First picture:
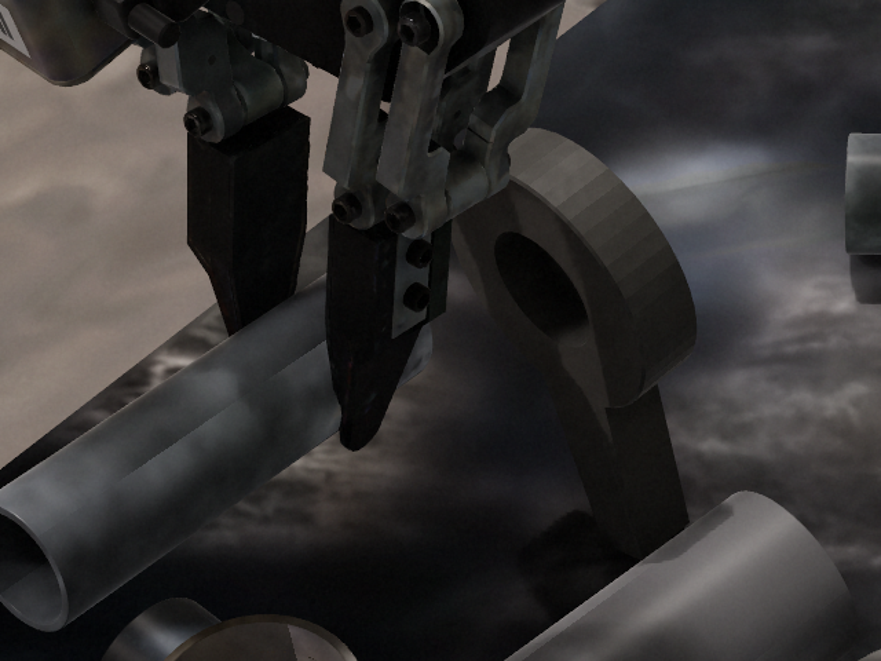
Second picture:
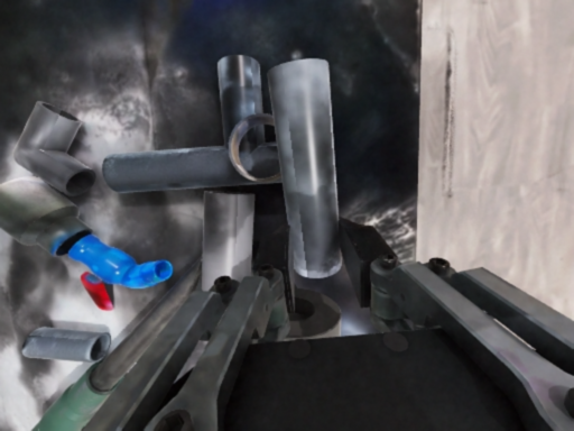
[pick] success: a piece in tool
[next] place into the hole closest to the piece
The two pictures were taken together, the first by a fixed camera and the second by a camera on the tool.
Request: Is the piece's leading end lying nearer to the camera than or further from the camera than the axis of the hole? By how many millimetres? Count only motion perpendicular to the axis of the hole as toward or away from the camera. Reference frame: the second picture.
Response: 5.1 mm nearer

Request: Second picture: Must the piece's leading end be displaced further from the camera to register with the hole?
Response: yes

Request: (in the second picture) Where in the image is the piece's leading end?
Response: (317, 264)

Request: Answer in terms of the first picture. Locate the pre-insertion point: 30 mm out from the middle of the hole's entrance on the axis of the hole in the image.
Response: (431, 373)

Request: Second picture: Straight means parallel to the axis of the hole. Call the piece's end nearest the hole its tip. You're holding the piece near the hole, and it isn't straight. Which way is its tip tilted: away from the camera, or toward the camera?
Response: away

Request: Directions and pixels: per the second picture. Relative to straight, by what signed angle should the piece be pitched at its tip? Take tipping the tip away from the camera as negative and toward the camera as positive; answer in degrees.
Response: +12°

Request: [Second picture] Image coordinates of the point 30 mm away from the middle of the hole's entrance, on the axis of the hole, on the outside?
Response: (292, 260)

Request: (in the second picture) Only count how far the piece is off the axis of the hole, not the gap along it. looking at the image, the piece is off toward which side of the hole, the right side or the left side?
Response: the right side

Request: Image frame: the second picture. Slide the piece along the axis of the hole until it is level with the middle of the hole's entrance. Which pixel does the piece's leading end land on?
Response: (316, 313)

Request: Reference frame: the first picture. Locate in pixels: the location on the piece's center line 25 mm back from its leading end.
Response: (296, 375)

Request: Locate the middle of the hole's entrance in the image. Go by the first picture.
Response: (541, 289)

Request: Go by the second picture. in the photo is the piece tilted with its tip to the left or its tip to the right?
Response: right

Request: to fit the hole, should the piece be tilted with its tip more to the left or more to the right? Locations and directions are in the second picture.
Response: left

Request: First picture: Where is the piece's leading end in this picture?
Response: (382, 316)

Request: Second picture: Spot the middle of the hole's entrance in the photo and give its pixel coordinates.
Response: (292, 308)

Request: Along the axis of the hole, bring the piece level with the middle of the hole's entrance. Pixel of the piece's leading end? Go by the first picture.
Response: (491, 236)

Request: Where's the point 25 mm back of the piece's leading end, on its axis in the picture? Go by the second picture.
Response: (313, 224)
